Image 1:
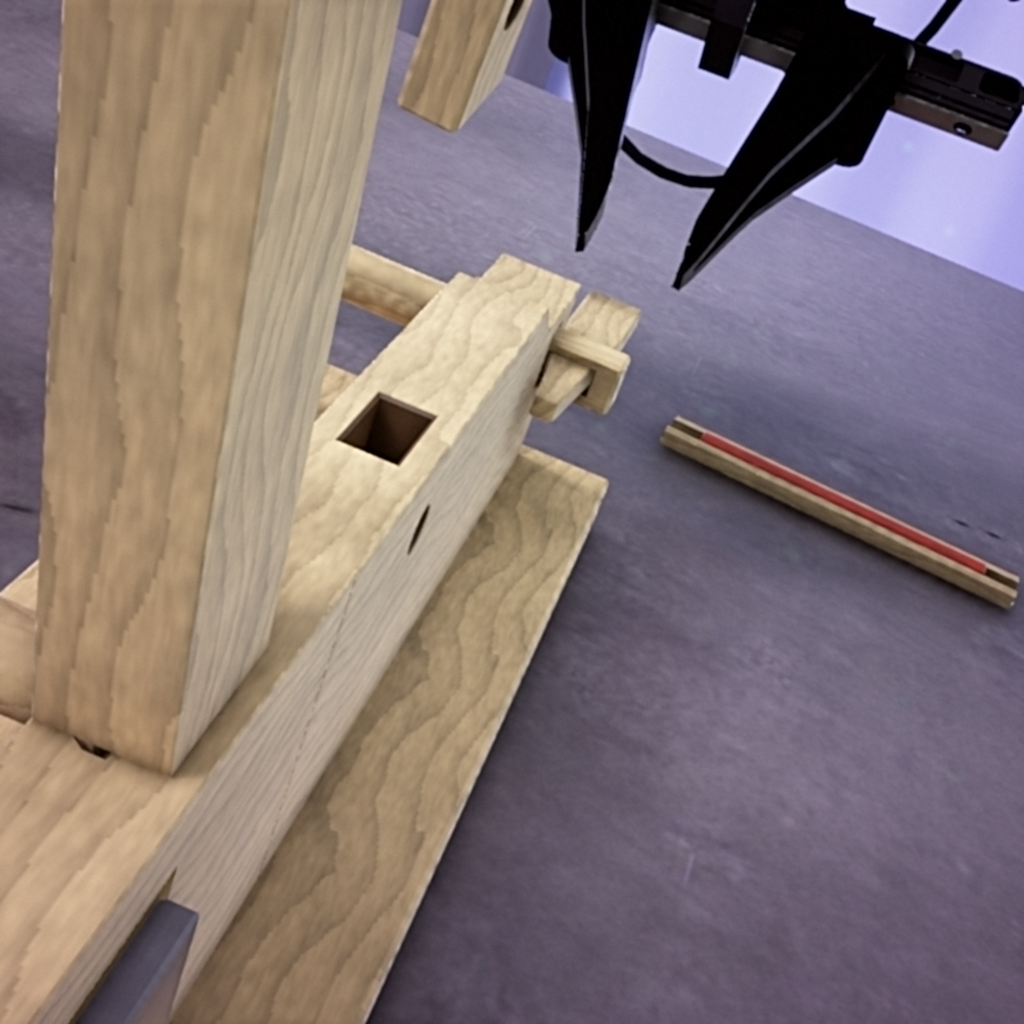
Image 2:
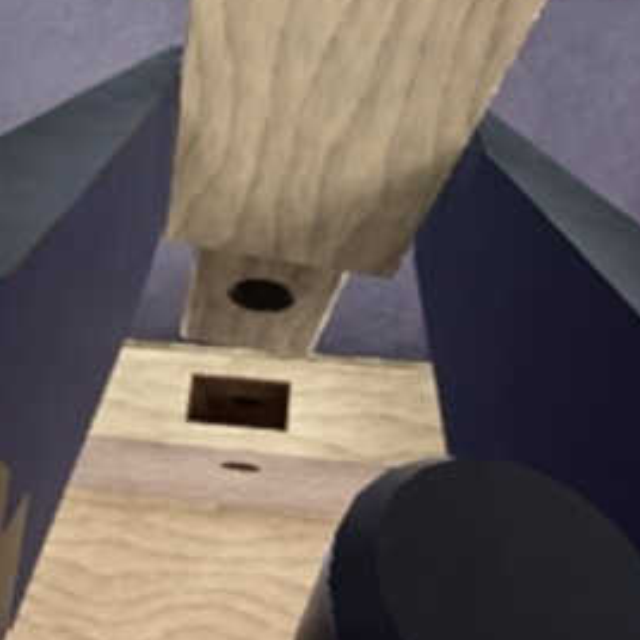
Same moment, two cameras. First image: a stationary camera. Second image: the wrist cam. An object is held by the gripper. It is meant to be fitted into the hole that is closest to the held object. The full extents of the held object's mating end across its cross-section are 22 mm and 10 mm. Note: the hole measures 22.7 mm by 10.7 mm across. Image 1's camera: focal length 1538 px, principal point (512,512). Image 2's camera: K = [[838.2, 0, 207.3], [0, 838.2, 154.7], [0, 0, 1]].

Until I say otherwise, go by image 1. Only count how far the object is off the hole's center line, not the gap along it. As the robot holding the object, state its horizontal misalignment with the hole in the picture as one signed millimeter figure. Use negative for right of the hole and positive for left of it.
+7 mm
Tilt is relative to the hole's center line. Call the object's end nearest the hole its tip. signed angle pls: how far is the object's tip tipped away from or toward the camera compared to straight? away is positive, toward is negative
+13°
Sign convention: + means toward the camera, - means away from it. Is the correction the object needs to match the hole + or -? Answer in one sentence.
The correction is -.
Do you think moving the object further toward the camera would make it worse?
Yes
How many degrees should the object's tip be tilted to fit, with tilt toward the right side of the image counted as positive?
3°
